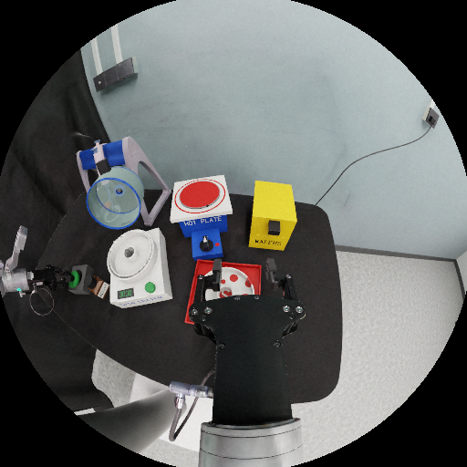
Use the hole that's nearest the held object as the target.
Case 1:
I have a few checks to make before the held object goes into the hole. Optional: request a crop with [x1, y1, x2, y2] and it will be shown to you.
[0, 230, 100, 330]
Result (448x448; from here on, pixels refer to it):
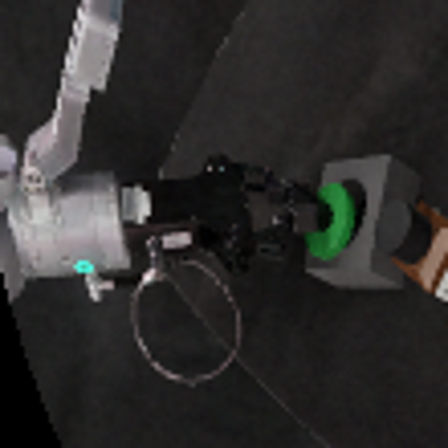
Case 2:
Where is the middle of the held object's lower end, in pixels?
(332, 222)
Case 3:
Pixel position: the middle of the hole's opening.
(342, 214)
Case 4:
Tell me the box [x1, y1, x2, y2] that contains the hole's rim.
[320, 178, 366, 251]
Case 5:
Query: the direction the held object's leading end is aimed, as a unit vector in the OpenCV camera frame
[0.01, 0.56, 0.83]
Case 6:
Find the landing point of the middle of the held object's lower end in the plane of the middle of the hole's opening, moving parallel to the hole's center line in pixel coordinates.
(336, 225)
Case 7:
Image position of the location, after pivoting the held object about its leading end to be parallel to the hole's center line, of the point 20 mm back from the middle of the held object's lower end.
(313, 211)
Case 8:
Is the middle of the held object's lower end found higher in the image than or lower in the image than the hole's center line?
lower
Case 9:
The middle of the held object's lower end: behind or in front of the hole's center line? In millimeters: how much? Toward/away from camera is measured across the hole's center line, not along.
Can't tell exactly from this view: probably between 7.0 mm in front and 16.0 mm behind. A closer look or another angle would help.
